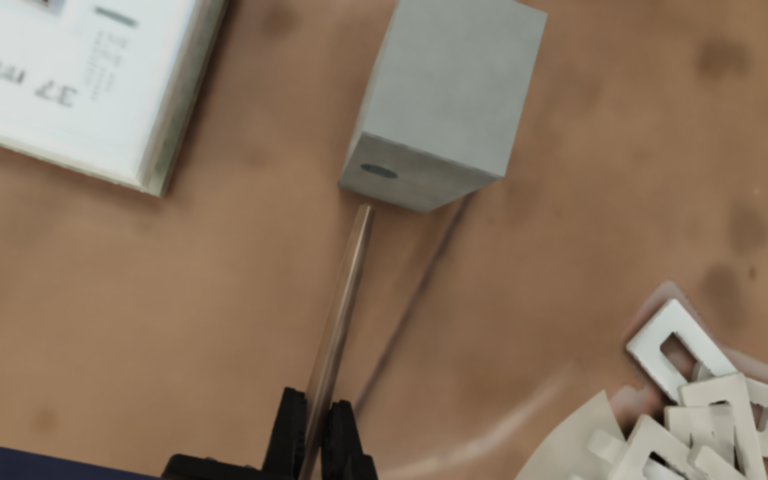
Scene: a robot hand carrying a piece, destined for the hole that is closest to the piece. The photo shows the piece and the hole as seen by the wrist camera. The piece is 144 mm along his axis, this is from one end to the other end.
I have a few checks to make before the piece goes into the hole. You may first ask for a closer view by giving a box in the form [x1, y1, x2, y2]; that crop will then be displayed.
[270, 130, 460, 320]
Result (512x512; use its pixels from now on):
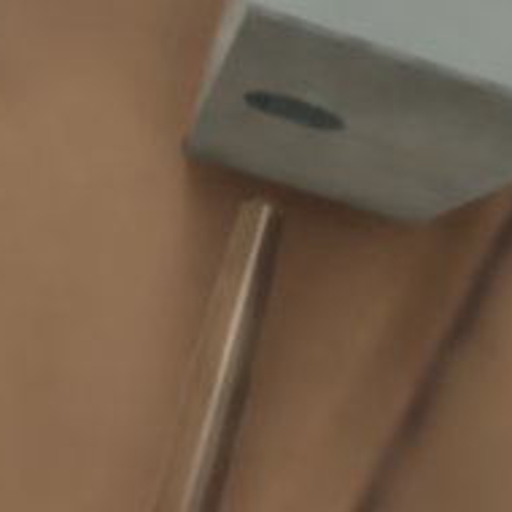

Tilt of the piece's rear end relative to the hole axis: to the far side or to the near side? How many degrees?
0°
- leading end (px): (267, 199)
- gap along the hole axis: 10 mm
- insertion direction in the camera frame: [0.27, -0.96, 0.10]
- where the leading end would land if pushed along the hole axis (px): (291, 118)

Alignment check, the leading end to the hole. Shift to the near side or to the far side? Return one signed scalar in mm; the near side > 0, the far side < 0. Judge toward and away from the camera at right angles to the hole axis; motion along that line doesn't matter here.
4
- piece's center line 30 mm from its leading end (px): (204, 438)
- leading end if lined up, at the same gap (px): (271, 194)

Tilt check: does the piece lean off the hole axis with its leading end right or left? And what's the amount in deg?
left, 1°
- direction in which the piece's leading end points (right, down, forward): [0.25, -0.96, 0.09]
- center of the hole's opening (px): (296, 111)
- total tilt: 1°
